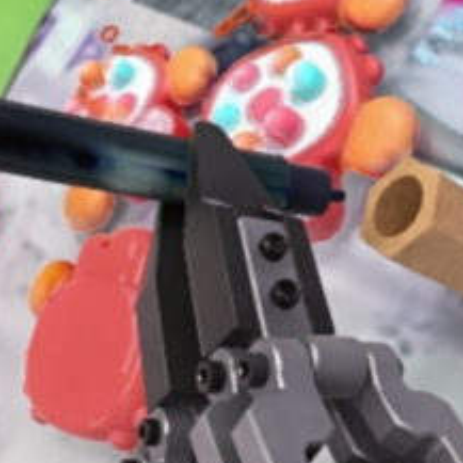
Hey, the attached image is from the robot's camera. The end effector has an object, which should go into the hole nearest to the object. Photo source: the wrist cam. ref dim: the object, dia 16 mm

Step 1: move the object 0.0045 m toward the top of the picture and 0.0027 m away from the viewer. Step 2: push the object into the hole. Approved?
Not yet. Tilt the object's rear end 16 deg toward the top of the picture and 2 deg away from the viewer, pivoting on its leading end. Then make that move, and guide it straight in.
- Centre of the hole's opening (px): (397, 206)
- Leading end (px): (344, 196)
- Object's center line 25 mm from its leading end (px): (260, 184)
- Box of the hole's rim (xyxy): [373, 175, 423, 237]
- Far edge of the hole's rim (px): (379, 196)
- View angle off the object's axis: 54 deg
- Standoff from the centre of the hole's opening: 0.0192 m
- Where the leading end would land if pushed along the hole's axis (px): (395, 223)
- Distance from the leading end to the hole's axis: 0.0053 m
